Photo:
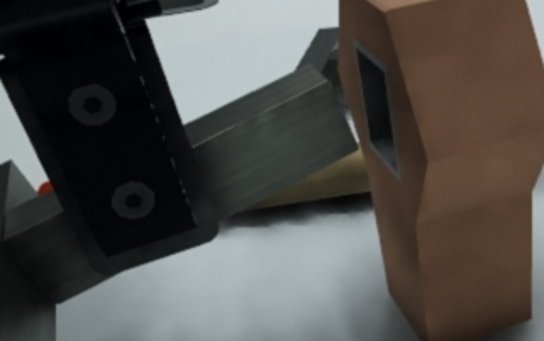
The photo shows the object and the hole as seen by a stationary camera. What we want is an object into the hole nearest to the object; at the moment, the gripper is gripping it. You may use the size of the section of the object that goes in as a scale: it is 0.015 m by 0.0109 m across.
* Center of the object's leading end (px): [336, 105]
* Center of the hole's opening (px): [376, 109]
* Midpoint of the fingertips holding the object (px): [151, 218]
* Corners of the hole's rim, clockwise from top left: [355, 47], [384, 72], [397, 173], [370, 142]
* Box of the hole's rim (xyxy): [355, 47, 397, 173]
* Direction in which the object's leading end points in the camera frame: [0.86, -0.47, 0.17]
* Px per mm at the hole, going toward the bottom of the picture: 5.7
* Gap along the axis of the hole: 5.1 mm
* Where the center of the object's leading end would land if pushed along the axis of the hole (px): [362, 99]
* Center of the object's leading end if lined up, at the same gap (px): [349, 116]
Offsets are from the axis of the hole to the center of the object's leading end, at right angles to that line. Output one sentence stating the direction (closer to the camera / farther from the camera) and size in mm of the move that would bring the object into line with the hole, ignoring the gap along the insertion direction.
Move it 8.2 mm closer to the camera.
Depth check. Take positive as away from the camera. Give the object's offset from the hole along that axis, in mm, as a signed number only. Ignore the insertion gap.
+8.2
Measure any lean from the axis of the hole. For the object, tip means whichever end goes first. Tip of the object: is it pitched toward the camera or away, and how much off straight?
Toward, 5.1°
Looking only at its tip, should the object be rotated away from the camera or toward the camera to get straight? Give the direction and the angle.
Away from the camera, 5.1°
